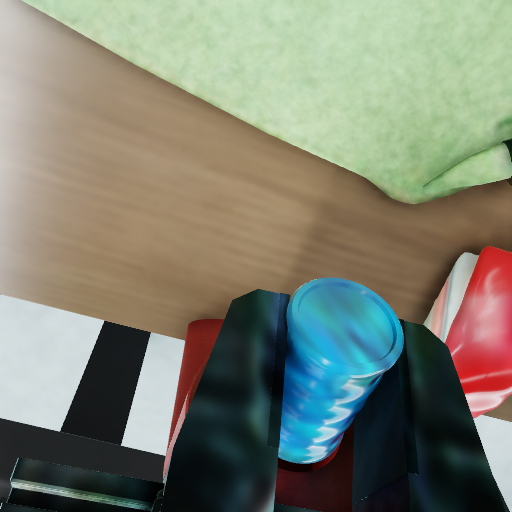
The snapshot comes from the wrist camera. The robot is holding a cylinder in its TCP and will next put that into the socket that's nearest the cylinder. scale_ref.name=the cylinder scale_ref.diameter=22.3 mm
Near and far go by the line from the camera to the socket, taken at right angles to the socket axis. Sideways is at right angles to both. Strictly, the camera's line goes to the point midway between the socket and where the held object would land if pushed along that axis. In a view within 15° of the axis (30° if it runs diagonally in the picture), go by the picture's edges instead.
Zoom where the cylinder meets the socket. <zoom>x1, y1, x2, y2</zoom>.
<zoom>150, 232, 430, 512</zoom>
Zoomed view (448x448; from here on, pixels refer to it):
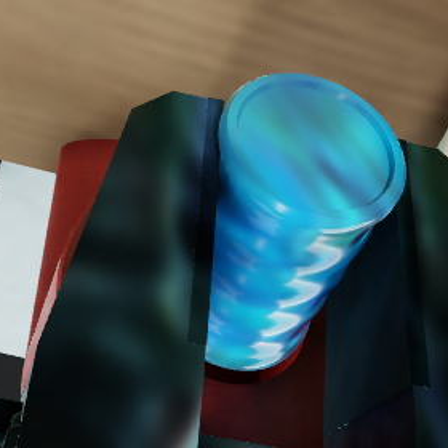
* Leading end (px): (231, 296)
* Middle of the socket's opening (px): (226, 300)
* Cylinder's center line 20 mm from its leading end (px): (275, 215)
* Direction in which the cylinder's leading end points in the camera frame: [-0.23, 0.70, 0.67]
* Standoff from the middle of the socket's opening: 4 mm
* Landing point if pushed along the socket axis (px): (222, 311)

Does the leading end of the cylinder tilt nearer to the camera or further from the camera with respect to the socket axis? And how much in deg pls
0°

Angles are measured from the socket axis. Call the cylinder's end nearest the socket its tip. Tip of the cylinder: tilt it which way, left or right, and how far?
2° to the left

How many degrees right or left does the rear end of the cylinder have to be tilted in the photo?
2° right.

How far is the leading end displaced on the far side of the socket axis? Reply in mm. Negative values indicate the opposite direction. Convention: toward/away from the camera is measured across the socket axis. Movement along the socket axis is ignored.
-2

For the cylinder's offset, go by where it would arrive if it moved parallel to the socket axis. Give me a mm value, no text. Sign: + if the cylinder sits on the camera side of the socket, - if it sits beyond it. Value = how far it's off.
2
